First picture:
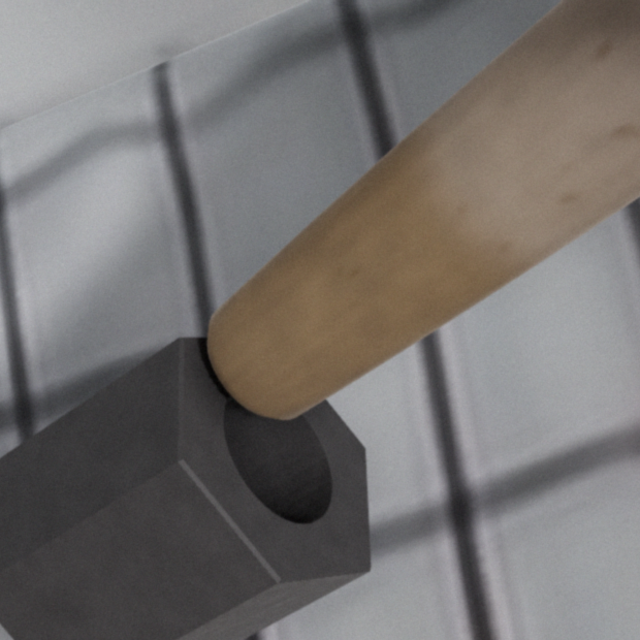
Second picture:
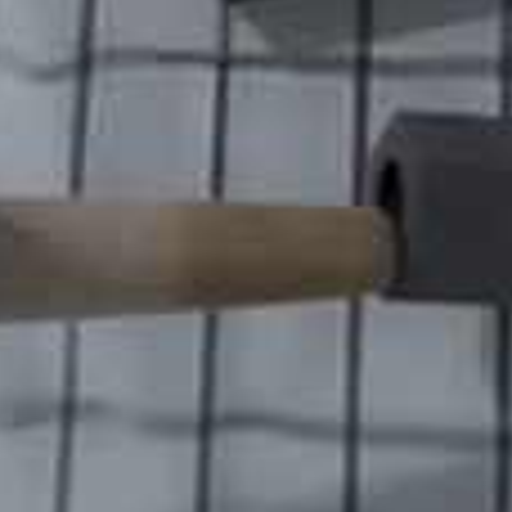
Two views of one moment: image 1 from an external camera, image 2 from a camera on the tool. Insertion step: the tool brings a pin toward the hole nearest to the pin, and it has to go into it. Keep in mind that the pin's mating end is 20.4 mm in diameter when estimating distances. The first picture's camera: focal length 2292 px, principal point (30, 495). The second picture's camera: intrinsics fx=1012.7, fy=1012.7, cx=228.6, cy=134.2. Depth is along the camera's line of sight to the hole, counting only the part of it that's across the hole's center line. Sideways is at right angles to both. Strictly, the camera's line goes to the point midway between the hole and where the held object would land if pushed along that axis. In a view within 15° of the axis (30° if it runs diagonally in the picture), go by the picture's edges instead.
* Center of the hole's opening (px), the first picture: (278, 453)
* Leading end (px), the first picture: (243, 373)
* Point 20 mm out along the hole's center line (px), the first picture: (388, 387)
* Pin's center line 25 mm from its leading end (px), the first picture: (373, 274)
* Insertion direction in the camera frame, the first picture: [-0.65, 0.42, 0.64]
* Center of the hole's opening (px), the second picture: (388, 205)
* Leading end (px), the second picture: (389, 251)
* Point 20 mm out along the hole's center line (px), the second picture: (297, 200)
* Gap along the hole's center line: 1.3 mm
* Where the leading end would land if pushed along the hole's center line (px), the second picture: (395, 251)
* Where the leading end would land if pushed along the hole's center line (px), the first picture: (236, 378)
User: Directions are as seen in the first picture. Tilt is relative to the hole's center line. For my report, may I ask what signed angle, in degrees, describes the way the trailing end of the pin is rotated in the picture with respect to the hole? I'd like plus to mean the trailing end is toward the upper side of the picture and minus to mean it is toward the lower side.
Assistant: +4°
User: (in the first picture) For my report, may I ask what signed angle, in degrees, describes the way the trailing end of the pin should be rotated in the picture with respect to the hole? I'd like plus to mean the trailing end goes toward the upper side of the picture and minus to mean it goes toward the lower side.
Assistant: -4°
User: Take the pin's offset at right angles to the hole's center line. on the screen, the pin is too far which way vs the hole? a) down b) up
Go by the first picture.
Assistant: b
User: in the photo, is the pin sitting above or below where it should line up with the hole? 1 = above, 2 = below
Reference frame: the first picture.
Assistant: 1
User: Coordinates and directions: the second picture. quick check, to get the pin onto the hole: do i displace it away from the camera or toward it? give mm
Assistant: away from the camera, 7.0 mm
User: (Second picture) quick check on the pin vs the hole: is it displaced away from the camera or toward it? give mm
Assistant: toward the camera, 7.0 mm
